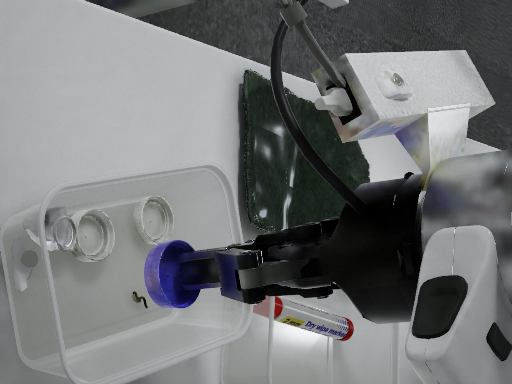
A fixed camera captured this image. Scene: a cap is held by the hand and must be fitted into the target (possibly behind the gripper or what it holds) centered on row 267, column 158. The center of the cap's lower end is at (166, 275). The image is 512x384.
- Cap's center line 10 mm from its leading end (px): (179, 274)
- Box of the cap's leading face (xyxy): [143, 242, 187, 308]
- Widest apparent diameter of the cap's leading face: 67 px
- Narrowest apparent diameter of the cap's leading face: 44 px
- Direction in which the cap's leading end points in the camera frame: [-0.80, 0.12, 0.59]
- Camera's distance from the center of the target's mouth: 63.0 cm
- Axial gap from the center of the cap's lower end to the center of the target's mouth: 3 mm
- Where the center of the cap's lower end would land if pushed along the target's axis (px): (161, 275)
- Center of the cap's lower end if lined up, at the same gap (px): (163, 267)
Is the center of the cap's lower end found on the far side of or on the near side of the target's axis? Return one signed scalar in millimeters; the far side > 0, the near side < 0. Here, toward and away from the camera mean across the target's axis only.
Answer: 2
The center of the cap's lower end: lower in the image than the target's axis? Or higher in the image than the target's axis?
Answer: Lower
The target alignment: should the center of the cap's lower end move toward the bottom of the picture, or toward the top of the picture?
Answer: Up
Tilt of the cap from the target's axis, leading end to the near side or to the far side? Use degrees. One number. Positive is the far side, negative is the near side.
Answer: -0.3
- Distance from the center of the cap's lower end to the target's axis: 5 mm
